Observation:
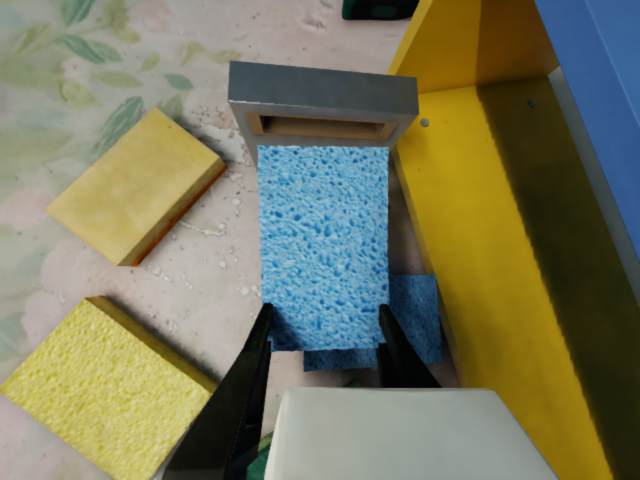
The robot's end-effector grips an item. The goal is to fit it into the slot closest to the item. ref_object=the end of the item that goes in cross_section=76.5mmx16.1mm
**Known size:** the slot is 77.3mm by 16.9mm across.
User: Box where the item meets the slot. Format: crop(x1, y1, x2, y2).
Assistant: crop(190, 10, 570, 390)
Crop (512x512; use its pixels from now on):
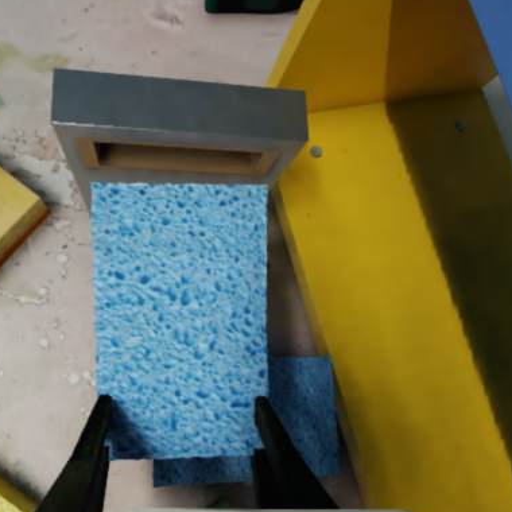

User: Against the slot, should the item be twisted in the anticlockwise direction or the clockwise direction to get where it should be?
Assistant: clockwise

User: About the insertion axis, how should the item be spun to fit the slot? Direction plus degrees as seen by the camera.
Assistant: CW 4°

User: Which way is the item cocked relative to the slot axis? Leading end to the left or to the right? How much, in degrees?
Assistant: 0°

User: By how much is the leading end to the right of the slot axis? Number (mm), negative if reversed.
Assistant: -0.1

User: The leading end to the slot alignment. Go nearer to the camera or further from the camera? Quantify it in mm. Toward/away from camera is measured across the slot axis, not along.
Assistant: Further, 3.9 mm

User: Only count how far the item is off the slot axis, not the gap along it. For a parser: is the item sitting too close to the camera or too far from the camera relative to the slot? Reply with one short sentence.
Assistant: It is too close to the camera.

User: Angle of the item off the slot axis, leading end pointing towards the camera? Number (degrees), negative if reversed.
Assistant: +9

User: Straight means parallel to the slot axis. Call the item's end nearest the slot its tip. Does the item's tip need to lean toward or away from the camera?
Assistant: It needs to lean away from the camera.

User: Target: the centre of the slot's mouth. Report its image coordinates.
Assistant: x=179, y=159

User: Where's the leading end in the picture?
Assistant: x=179, y=189

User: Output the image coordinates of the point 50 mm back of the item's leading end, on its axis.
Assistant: x=180, y=299

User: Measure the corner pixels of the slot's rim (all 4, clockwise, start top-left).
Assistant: x=93, y=141, x=264, y=152, x=250, y=174, x=99, y=165

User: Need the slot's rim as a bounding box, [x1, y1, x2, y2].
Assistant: [93, 141, 264, 174]

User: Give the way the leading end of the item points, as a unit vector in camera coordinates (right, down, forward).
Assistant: [-0.02, -1.00, -0.02]

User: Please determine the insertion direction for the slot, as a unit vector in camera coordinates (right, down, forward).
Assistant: [-0.01, -0.99, 0.13]

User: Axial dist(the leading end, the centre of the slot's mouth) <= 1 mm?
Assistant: No

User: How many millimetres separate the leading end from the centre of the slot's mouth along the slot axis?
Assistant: 17.5 mm

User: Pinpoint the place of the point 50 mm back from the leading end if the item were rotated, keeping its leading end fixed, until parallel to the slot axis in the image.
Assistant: x=179, y=297

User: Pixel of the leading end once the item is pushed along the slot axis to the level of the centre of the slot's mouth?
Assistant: x=178, y=153

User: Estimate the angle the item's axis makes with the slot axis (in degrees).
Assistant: 9°
